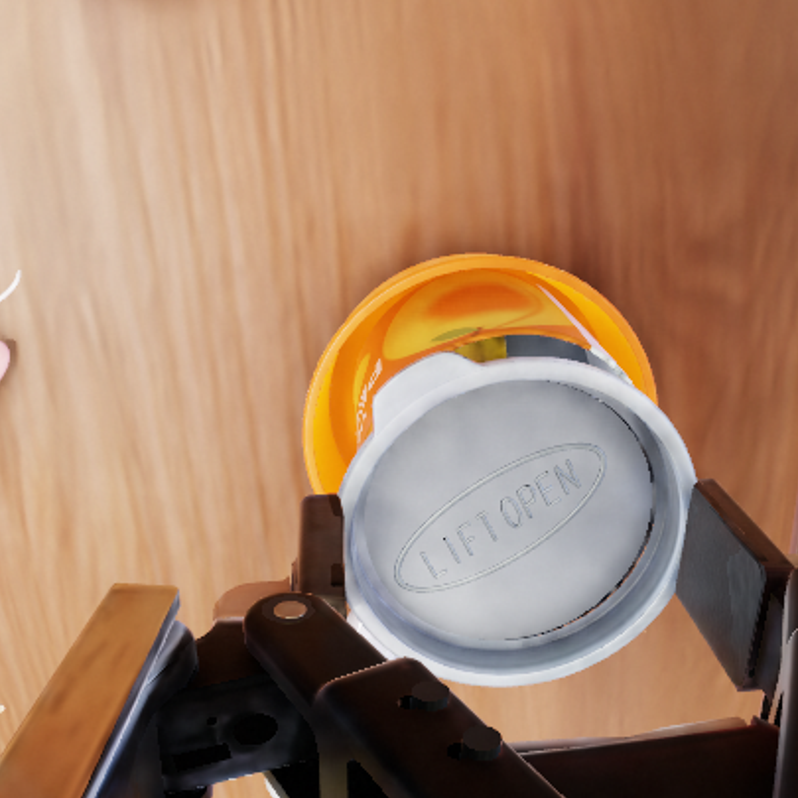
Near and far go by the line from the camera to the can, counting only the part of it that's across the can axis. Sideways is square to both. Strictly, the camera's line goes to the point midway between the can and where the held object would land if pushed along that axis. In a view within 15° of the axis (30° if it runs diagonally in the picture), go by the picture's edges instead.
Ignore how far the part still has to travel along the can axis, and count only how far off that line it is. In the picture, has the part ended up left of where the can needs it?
Yes

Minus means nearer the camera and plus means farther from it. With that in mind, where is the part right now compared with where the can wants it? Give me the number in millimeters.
-5.9 mm

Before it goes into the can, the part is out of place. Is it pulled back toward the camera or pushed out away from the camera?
Pulled back

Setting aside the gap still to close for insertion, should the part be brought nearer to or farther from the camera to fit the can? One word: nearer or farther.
farther
